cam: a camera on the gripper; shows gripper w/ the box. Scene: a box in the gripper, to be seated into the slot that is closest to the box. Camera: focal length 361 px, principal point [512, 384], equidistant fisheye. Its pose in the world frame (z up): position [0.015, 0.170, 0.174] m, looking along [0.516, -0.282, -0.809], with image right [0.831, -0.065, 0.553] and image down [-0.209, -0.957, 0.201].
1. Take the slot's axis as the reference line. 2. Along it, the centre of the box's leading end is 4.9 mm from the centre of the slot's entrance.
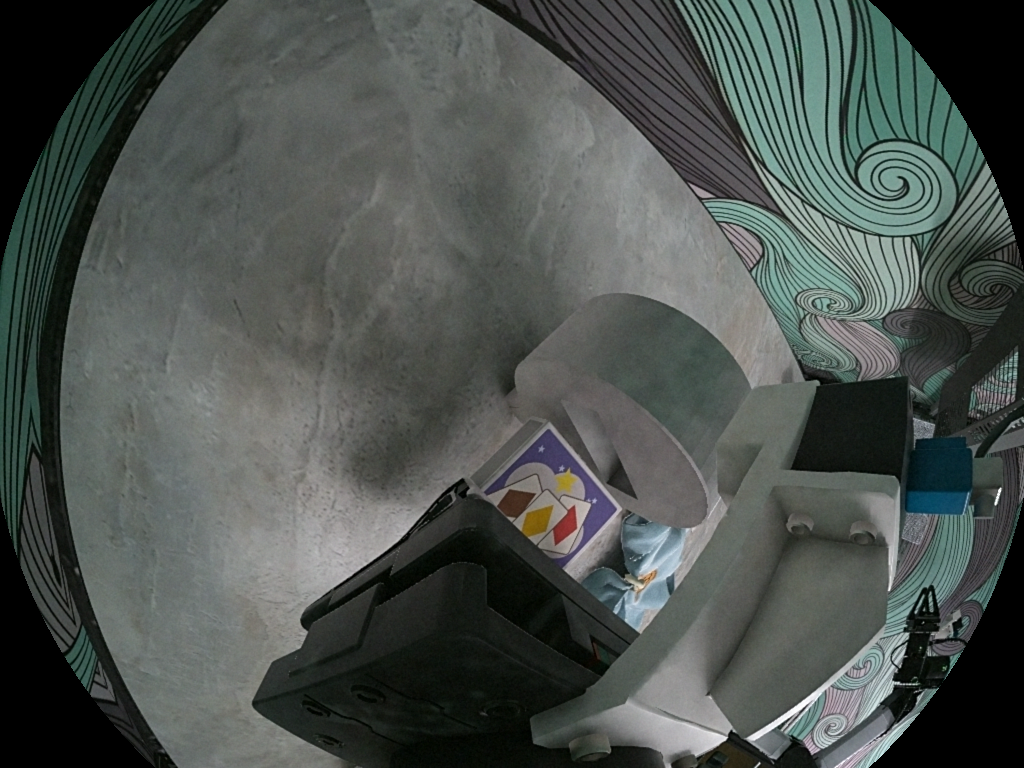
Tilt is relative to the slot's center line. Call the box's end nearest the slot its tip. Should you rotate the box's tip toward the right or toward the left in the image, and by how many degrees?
Toward the left, 2°

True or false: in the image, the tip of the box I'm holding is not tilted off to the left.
True

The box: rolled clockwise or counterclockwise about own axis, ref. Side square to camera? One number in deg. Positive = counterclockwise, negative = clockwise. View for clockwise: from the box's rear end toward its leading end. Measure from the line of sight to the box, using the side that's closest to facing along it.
-29
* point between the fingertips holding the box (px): [506, 531]
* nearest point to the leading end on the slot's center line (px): [595, 463]

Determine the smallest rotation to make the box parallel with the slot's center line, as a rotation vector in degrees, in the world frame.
[-2, 4, -2]
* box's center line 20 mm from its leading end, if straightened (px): [548, 497]

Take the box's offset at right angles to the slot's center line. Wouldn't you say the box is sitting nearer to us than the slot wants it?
No

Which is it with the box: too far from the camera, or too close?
Too far from the camera, 14.0 mm.
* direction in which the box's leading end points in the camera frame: [0.71, -0.67, 0.23]

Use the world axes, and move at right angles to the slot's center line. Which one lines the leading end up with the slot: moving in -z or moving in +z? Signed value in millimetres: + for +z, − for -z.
+12.7
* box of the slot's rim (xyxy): [558, 397, 638, 500]

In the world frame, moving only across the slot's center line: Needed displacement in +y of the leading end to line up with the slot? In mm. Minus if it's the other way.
+6.6

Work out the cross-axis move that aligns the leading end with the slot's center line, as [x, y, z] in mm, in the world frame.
[-3.8, 6.6, 12.7]

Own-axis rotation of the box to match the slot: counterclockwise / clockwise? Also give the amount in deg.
clockwise, 19°
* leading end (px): [579, 463]
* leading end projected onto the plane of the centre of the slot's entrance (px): [587, 454]

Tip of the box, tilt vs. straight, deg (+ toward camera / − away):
4°

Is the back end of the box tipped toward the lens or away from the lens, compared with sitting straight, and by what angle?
Away from the lens, 4°

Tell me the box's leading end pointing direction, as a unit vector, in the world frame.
[0.85, 0.53, 0.07]
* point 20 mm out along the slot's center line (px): [570, 492]
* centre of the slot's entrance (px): [602, 454]
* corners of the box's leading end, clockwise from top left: [532, 414], [549, 418], [624, 508], [602, 497]

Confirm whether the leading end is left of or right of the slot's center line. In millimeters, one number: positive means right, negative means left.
-4.8

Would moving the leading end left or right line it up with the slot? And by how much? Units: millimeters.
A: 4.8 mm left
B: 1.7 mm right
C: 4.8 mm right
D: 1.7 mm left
C
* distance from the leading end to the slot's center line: 14.8 mm
